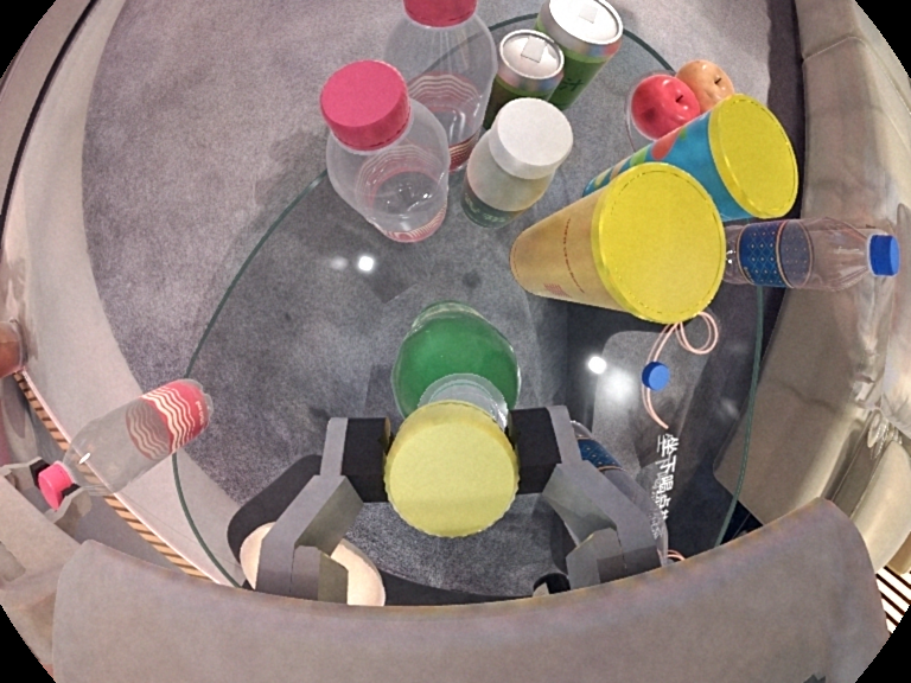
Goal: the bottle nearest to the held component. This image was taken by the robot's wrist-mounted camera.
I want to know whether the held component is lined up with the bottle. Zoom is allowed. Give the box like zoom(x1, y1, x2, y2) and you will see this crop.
zoom(350, 330, 560, 540)
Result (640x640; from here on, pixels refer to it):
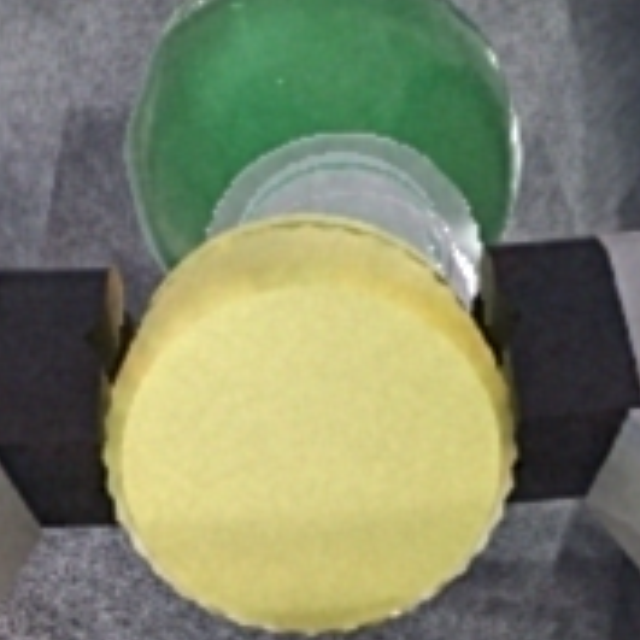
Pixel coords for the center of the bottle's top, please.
(352, 331)
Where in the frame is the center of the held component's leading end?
(306, 387)
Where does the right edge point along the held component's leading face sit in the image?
(480, 364)
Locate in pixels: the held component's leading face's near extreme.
(285, 215)
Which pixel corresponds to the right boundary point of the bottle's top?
(475, 315)
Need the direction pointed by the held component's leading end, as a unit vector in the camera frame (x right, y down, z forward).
[-0.03, 0.00, 1.00]
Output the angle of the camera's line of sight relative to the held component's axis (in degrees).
18°
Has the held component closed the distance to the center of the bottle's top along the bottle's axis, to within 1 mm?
no
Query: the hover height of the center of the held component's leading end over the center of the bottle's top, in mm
17.2 mm
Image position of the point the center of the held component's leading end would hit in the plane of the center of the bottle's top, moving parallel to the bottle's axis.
(301, 308)
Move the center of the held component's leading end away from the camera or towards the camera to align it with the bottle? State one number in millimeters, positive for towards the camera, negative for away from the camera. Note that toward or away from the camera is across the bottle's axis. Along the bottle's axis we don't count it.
-3.2
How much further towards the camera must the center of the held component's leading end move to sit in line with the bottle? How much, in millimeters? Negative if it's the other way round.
-3.2
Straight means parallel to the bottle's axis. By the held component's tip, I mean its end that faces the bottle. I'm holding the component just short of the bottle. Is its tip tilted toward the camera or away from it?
Away from the camera.
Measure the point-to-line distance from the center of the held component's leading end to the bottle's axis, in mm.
5.9 mm
